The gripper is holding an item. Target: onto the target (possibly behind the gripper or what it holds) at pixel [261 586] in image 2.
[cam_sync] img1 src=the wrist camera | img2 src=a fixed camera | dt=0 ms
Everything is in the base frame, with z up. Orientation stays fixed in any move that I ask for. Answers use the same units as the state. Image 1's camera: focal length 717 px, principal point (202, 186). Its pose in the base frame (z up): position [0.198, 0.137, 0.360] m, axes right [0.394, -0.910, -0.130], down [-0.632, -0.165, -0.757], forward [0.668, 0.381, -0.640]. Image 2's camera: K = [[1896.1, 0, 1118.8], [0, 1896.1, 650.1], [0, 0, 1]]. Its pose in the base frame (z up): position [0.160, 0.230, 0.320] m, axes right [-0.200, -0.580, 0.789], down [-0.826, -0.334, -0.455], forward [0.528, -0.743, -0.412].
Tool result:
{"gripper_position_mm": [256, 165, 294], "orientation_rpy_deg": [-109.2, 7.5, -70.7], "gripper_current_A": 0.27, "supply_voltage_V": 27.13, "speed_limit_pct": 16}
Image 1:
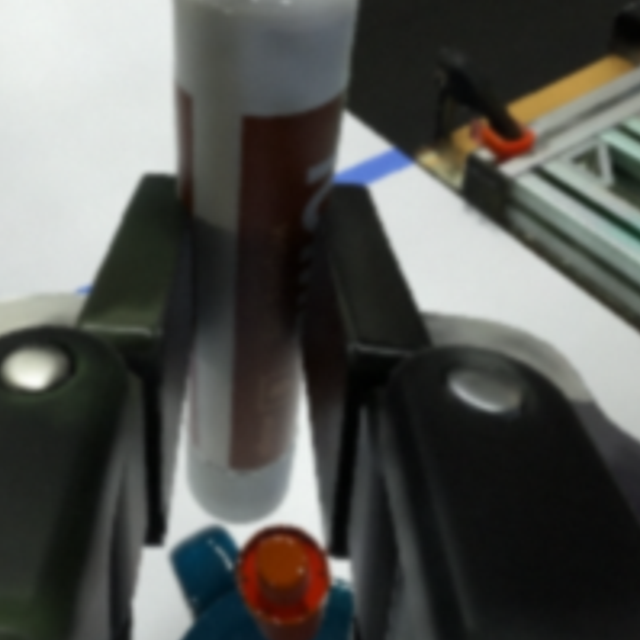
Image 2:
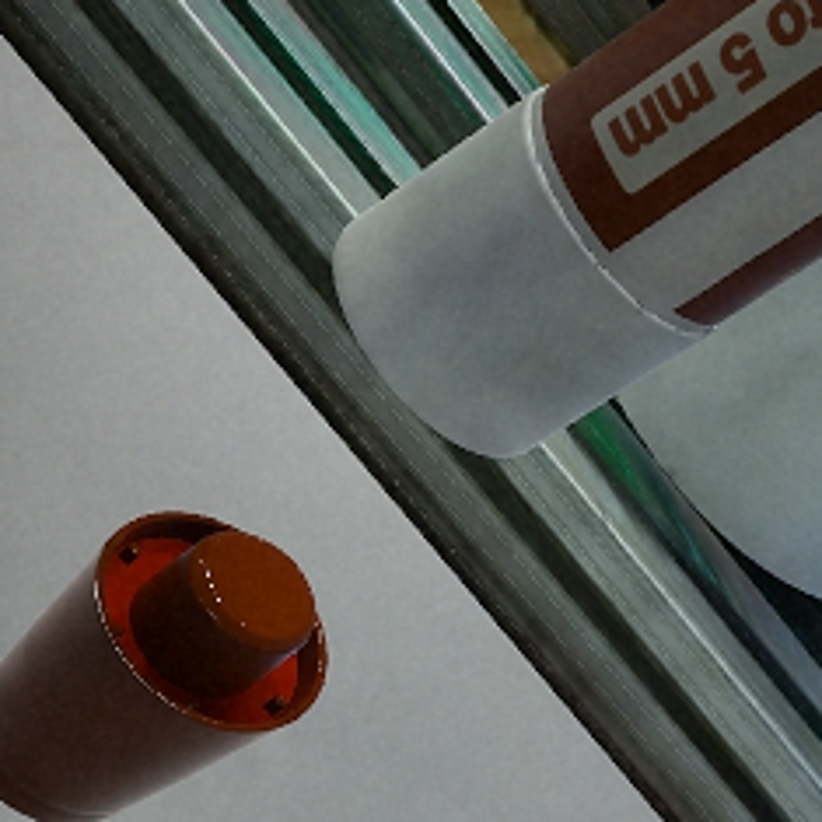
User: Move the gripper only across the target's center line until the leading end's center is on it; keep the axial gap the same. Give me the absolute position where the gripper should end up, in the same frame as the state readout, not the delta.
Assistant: [255, 159, 294]
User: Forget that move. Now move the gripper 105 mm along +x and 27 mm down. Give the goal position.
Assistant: [361, 165, 267]
